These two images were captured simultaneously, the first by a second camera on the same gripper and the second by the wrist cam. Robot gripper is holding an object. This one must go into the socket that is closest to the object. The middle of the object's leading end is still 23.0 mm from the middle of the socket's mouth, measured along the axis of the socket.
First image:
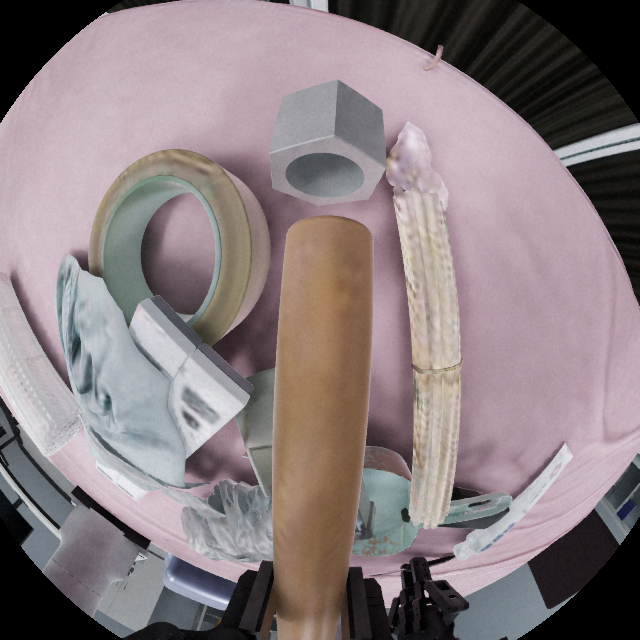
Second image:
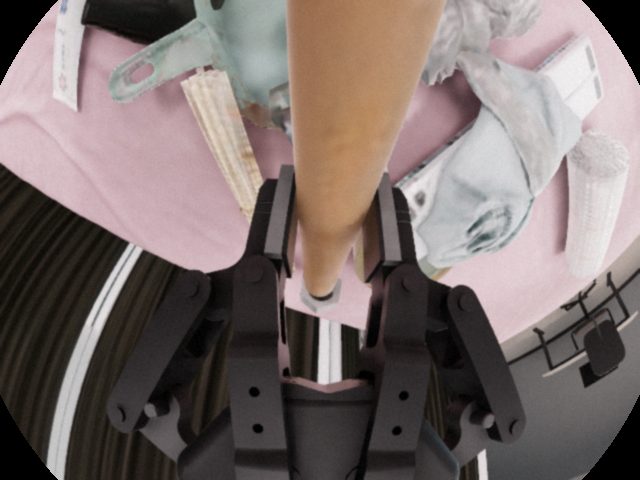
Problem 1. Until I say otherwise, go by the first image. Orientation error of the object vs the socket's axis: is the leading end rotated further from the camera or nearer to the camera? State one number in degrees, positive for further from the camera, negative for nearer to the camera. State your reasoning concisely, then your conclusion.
If it were straight, the object would be seen about 67° from end-on
It's seen about 64° from end-on
Its rear end leans 67 - 64 = 3° nearer to the camera, so its leading end points further from the camera
Answer: 3
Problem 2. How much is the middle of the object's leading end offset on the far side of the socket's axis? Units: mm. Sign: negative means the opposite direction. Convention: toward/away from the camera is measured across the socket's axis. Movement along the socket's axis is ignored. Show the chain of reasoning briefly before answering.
The first image: leading end at (330, 234), socket at (324, 177)
The second image: leading end at (319, 282), socket at (321, 287)
Let g be the gap along the axis, d the offset away from the first image's camera, and s the offset to the right in the first image
s ≈ 3.1 mm
In the first image it looks 17.6 mm out along the axis: 0.81 g + 0.58 d - 0.01 s = 17.6
In the second image it looks 3.9 mm out along the axis: 0.26 g + 0.95 d - 0.14 s = 3.9
Solving: g = 23.0 mm, d = -1.7 mm
Answer: -1.7
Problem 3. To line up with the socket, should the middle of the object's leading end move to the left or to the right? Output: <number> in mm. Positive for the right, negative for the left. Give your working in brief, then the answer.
Leading end at (330, 234), socket at (324, 177)
Gap along the axis ≈ 23.0 mm
Pushed straight in, it lands at (333, 175)
Its miss has a component of 8.9 px to the right
Scale that way ≈ 2.91 px/mm
Offset = 8.9 / 2.91 = 3.1 mm
Answer: -3.1
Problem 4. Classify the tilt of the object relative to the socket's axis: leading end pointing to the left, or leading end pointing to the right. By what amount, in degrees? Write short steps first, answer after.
Leading end at (330, 234)
50 mm back along its center line: (321, 401)
If it were straight, that would be at (318, 399)
The difference has a component of 2.5 px to the right
At about 3.48 px/mm, that's 2.5 / 3.48 = 0.7 mm
Its rear end leans asin(0.7 / 50) = 1° that way, so its leading end points to the left
Answer: 1 degree left
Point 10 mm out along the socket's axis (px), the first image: (322, 201)
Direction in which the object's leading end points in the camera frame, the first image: [0.05, -0.99, 0.13]
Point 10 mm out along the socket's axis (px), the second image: (322, 284)
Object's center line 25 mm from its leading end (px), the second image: (320, 275)
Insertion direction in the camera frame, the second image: [-0.06, 0.44, 0.90]
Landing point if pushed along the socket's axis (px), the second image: (318, 288)
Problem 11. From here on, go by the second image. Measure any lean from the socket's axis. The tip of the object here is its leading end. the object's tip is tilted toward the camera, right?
no
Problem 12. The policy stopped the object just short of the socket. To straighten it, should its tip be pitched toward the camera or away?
Its tip should be pitched toward the camera.
